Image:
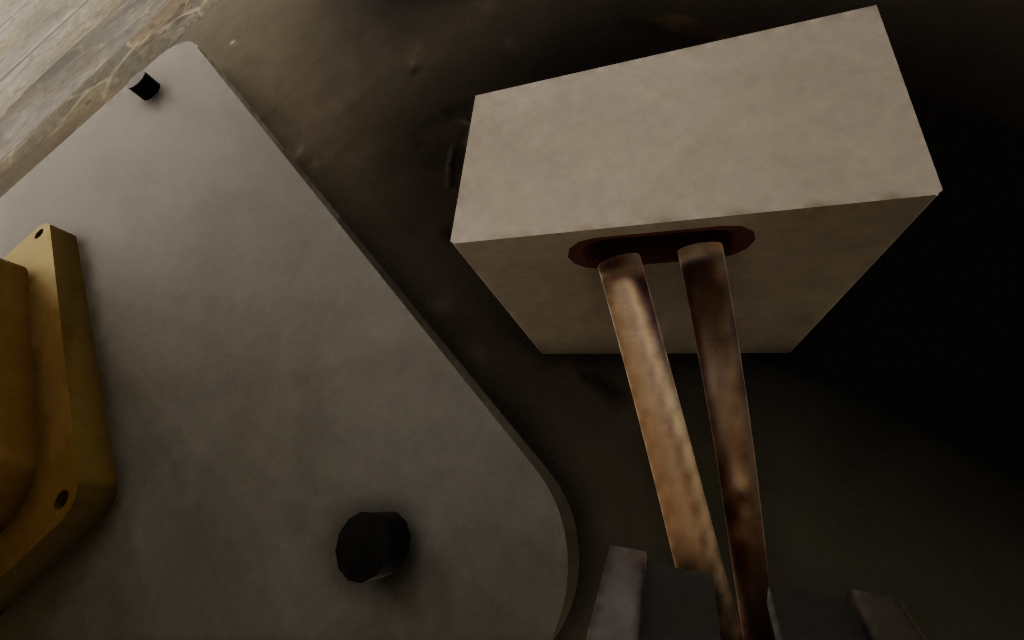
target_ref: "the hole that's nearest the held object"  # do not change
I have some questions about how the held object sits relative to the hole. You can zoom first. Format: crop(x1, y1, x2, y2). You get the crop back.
crop(390, 90, 940, 640)
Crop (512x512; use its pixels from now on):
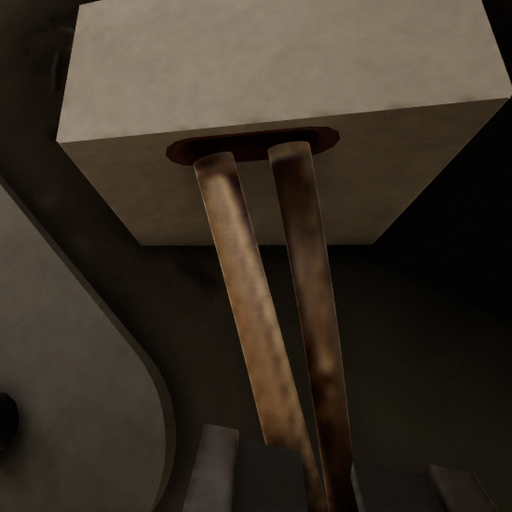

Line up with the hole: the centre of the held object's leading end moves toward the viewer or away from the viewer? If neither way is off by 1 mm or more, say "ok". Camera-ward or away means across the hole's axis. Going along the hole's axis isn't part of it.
ok

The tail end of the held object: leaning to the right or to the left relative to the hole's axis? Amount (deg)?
8° right
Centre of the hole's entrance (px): [246, 148]
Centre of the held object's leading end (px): [247, 150]
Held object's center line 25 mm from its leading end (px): [275, 272]
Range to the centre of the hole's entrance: 8.2 cm
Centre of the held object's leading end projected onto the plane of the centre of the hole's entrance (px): [247, 147]
